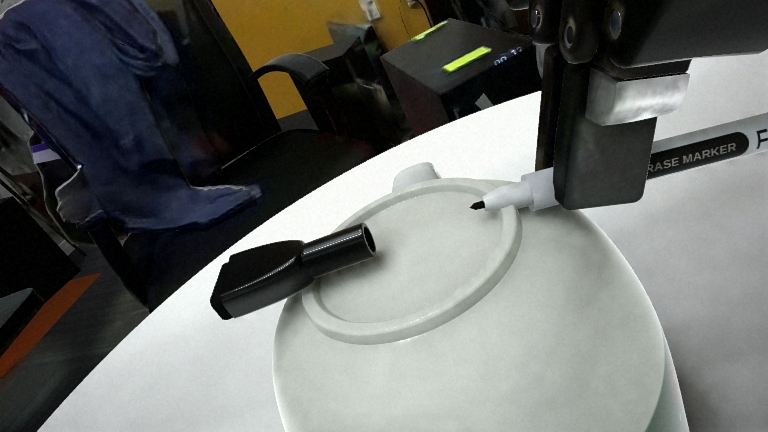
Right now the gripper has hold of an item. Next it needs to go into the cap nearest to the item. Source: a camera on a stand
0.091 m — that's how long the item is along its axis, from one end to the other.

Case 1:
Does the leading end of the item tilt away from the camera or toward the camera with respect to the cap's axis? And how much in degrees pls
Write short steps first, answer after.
If it were straight, the item would be seen about 86° from end-on
It's seen about 99° from end-on
Its back end leans 99 - 86 = 13° away from the camera, so its leading end points toward the camera
Final answer: 13° toward
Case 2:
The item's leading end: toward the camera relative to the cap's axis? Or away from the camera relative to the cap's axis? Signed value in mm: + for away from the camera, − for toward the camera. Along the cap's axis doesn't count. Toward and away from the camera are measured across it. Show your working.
Leading end at [469, 207], cap at [369, 239]
Gap along the axis ≈ 28.1 mm
Pushed straight in, it lands at [373, 242]
Its miss has a component of 2.9 px away from the camera
Scale that way ≈ 0.89 px/mm
Offset = 2.9 / 0.89 = 3.3 mm
Final answer: 3.3
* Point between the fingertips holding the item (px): [585, 189]
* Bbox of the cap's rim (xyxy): [363, 226, 374, 252]
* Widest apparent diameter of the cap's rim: 27 px
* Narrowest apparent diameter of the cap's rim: 7 px
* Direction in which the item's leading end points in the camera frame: [-0.97, 0.25, 0.00]
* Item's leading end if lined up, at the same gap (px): [467, 204]
